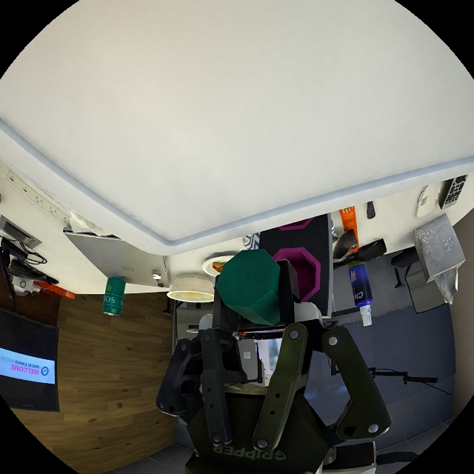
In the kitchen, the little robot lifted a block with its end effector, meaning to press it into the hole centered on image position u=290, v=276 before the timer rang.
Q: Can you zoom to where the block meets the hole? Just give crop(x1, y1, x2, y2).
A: crop(170, 210, 370, 410)
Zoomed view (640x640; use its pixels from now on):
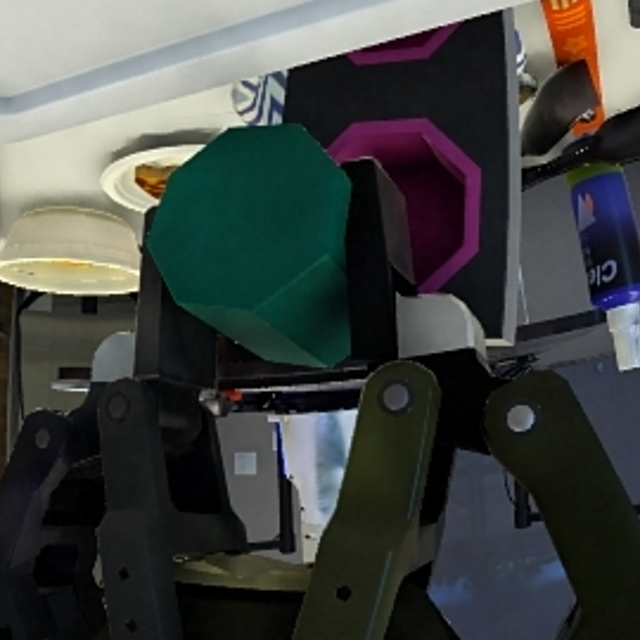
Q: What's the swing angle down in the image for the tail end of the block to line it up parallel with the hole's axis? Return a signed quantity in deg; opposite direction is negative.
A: 12
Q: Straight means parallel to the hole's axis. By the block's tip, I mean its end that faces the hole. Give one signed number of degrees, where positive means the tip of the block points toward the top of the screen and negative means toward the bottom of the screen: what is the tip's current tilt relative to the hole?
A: -12
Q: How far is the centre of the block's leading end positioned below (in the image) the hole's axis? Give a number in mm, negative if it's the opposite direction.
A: 18.4
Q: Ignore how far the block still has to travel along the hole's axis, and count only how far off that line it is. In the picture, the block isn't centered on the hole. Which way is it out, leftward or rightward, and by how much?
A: Leftward, 14.8 mm
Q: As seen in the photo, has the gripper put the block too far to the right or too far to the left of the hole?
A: It has put it too far to the left.
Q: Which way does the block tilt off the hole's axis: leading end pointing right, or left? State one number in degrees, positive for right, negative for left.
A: -2
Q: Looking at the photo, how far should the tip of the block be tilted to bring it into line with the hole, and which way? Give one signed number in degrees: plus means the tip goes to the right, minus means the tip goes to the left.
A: 2°
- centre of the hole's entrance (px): (383, 211)
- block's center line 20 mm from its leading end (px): (282, 253)
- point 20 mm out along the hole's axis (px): (357, 188)
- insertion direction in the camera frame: [0.51, 0.42, 0.75]
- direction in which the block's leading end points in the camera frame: [0.47, 0.60, 0.65]
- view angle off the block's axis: 29°
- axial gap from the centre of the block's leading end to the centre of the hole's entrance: 10.3 mm
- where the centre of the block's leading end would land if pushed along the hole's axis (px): (331, 293)
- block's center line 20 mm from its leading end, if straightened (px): (278, 273)
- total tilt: 12°
